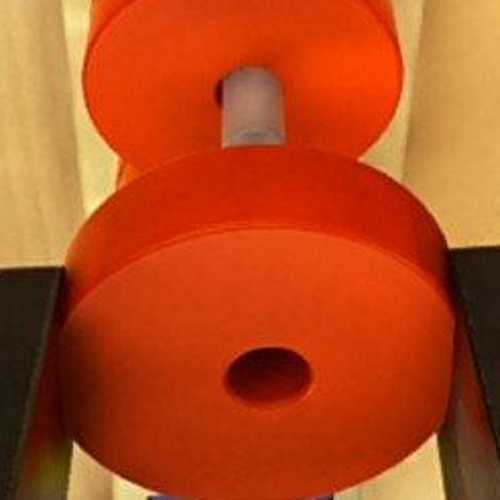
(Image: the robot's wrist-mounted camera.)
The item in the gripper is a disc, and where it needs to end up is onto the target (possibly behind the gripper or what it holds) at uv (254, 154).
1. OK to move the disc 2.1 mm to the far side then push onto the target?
Not yet. Tilt the disc's back end 5.6° to the far side, pivoting on its leading end. Then make that move, and guide it straight on.
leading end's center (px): [260, 291]
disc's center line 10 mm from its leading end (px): [261, 376]
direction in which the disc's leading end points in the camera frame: [-0.09, -0.52, 0.85]
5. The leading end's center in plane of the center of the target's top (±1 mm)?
no
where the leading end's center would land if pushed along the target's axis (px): [256, 141]
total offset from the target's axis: 2.1 mm
